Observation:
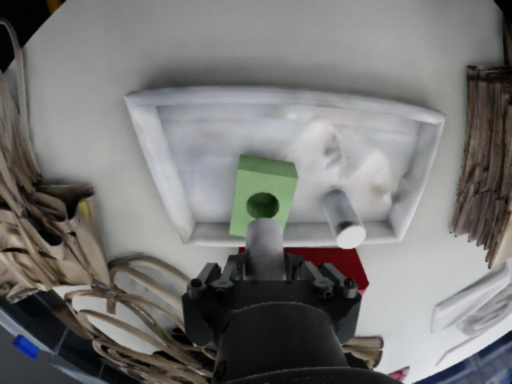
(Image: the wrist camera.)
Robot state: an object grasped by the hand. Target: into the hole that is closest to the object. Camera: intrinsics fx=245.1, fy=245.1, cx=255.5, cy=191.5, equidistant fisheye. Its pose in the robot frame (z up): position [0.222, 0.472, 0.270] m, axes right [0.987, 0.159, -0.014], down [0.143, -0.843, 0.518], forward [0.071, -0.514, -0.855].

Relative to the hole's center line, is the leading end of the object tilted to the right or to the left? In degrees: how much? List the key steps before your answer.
Leading end at (263, 228)
50 mm back along its center line: (264, 270)
If it were straight, that would be at (264, 264)
The difference has a component of 0.3 px to the right
At about 1.15 px/mm, that's 0.3 / 1.15 = 0.3 mm
Its back end leans asin(0.3 / 50) = 0° that way
Answer: 0°
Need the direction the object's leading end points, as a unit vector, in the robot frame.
[-0.04, 0.16, -0.99]
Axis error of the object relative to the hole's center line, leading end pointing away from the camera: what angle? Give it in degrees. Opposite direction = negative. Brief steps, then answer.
Leading end at (263, 228)
50 mm back along its center line: (264, 270)
If it were straight, that would be at (264, 264)
The difference has a component of 6.1 px further from the camera
At about 0.74 px/mm, that's 6.1 / 0.74 = 8.2 mm
Its back end leans asin(8.2 / 50) = 9° that way, so its leading end points nearer to the camera
Answer: -9
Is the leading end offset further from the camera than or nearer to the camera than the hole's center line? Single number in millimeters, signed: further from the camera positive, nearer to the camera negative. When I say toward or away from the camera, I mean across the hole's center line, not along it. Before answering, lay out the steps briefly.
Leading end at (263, 228), hole at (262, 206)
Gap along the axis ≈ 34.8 mm
Pushed straight in, it lands at (263, 208)
Its miss has a component of 1.8 px further from the camera
Scale that way ≈ 0.73 px/mm
Offset = 1.8 / 0.73 = 2.5 mm
Answer: 2.5
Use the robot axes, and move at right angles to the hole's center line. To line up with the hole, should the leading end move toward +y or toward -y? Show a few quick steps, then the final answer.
Move to the right ≈ -0.8 mm, along [0.98, 0.19, 0.00]
Move further from the camera ≈ -2.5 mm, along [0.19, -0.98, 0.00]
y: -0.8 × 0.19 + -2.5 × -0.98 = 2.3 mm
Answer: +y
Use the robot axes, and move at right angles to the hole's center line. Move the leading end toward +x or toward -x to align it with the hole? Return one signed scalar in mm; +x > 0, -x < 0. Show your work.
Move to the right ≈ -0.8 mm, along [0.98, 0.19, 0.00]
Move further from the camera ≈ -2.5 mm, along [0.19, -0.98, 0.00]
x: -0.8 × 0.98 + -2.5 × 0.19 = -1.3 mm
Answer: -1.3
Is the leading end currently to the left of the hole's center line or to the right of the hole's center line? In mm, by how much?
right, 0.8 mm
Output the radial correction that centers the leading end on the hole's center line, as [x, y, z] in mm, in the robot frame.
[-1.2, 2.3, 0.0]
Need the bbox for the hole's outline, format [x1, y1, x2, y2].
[245, 192, 279, 220]
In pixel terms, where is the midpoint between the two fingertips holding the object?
(264, 254)
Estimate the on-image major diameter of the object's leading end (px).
34 px
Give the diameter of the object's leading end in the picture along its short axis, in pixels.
22 px
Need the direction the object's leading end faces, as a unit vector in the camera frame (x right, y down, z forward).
[0.00, -0.65, 0.76]
